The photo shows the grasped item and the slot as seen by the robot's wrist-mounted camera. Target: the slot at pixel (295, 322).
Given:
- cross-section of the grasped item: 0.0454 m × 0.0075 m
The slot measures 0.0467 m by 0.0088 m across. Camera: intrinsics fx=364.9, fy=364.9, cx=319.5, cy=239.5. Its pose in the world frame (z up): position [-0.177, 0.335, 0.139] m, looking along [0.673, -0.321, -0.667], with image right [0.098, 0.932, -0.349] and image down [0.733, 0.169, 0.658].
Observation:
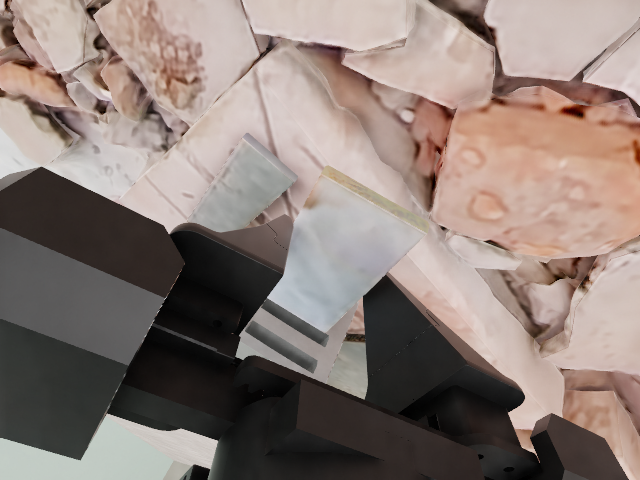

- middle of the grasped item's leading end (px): (293, 307)
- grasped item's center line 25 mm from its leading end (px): (307, 288)
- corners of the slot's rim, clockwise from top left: (266, 296), (330, 336), (324, 348), (259, 307)
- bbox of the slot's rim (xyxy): [259, 296, 330, 348]
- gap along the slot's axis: 19.7 mm
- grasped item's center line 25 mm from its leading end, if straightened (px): (308, 287)
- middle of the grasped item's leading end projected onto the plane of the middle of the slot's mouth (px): (282, 321)
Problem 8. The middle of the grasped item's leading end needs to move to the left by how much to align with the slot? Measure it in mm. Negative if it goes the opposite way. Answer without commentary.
-8.1
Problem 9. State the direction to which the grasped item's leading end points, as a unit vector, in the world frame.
[0.88, -0.48, -0.03]
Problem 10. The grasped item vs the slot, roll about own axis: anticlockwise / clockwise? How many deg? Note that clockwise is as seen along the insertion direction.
1 deg anticlockwise
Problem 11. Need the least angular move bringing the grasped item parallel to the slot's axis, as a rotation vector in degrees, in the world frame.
[-1, -2, -1]
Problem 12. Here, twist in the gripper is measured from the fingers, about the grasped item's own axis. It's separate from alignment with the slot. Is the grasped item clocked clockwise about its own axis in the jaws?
yes
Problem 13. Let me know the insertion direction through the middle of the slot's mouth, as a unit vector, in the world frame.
[0.87, -0.49, 0.00]
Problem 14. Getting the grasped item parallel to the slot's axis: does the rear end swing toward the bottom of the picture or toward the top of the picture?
up
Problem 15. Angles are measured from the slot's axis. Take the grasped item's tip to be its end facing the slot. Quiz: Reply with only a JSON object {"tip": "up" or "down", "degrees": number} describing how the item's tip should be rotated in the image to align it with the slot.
{"tip": "down", "degrees": 2}
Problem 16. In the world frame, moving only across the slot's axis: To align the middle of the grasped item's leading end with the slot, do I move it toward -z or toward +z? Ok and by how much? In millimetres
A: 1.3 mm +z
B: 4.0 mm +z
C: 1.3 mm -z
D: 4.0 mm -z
D
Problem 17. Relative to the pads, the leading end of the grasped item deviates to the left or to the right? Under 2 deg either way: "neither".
right
